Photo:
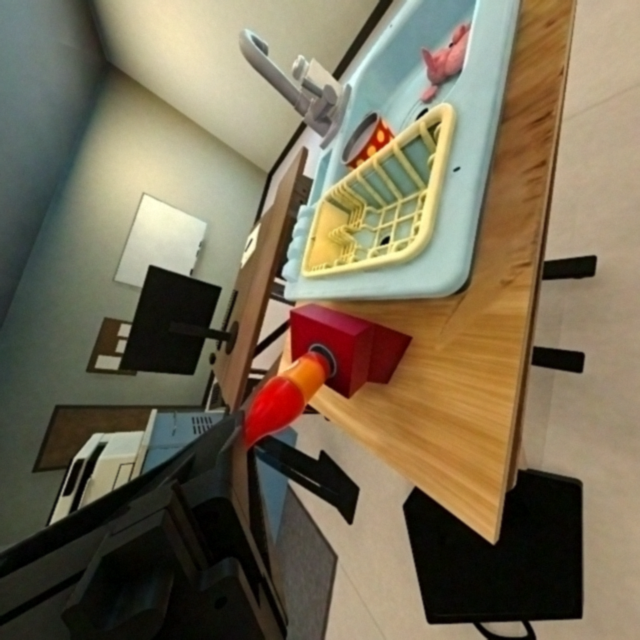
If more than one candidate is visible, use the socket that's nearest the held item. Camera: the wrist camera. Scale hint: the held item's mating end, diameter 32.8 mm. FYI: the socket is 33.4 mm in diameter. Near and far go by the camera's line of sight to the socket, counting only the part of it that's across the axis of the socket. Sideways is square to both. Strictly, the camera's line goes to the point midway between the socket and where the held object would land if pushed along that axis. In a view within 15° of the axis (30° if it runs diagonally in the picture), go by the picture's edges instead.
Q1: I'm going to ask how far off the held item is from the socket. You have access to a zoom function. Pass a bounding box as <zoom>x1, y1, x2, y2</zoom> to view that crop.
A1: <zoom>150, 290, 330, 470</zoom>
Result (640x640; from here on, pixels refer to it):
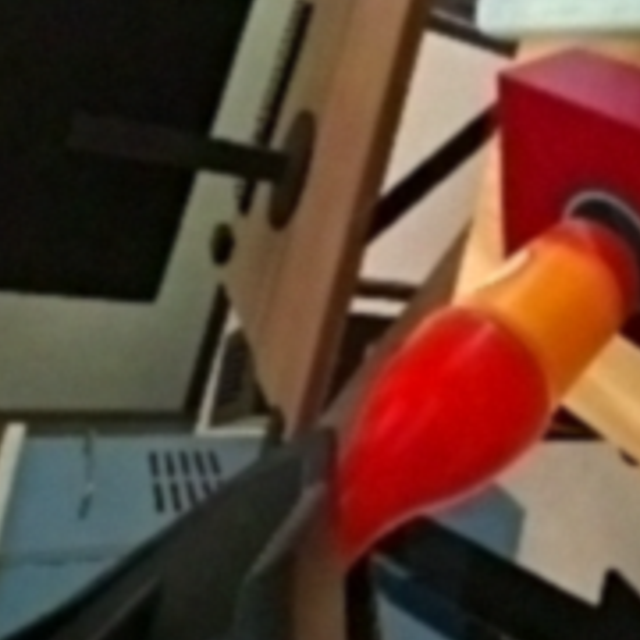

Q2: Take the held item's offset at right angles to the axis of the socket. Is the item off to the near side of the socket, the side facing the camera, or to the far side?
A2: far

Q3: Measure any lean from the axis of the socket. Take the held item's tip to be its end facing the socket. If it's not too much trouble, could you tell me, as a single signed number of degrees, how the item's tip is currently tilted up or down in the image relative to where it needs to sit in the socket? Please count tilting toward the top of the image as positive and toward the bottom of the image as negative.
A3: +8°

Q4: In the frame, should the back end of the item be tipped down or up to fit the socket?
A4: up

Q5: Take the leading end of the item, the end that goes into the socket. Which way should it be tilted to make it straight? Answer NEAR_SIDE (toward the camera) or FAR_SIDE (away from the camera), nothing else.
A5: NEAR_SIDE

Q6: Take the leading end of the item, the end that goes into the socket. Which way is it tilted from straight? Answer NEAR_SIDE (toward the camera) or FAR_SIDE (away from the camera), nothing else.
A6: FAR_SIDE

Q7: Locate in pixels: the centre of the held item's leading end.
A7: [593, 266]

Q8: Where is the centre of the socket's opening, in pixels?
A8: [609, 253]

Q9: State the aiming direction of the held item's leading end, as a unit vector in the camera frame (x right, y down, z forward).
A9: [0.45, -0.27, 0.85]

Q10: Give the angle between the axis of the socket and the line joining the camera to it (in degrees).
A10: 51°

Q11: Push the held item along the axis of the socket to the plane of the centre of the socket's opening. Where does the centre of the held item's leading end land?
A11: [605, 258]

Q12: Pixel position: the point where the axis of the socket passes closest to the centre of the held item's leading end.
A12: [596, 261]
